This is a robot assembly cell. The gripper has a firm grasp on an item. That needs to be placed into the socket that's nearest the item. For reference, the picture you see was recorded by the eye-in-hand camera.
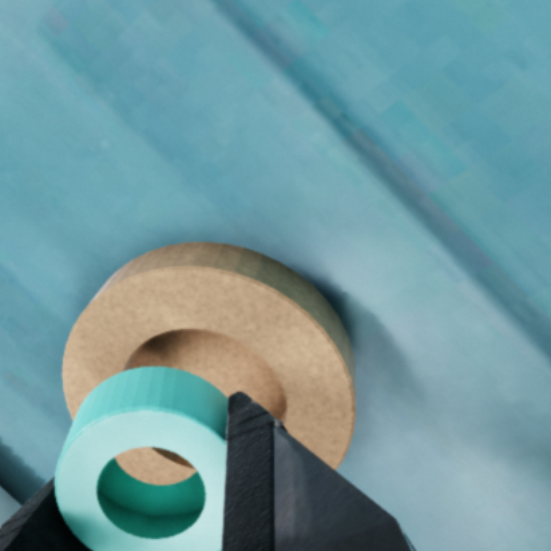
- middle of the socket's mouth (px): (201, 403)
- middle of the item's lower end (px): (158, 443)
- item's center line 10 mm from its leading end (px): (154, 468)
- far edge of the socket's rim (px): (177, 463)
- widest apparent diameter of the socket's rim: 171 px
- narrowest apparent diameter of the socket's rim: 137 px
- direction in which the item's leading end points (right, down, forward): [0.07, -0.32, 0.95]
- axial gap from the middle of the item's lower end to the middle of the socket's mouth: 21.4 mm
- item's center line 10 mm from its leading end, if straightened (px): (147, 471)
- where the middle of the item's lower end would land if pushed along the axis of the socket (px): (179, 393)
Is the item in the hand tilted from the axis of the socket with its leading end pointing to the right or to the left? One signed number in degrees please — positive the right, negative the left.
-8
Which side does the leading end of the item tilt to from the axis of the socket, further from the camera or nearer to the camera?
further
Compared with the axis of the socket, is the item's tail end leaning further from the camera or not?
no
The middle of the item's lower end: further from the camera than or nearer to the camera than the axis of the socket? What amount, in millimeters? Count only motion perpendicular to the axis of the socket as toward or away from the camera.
0.3 mm nearer
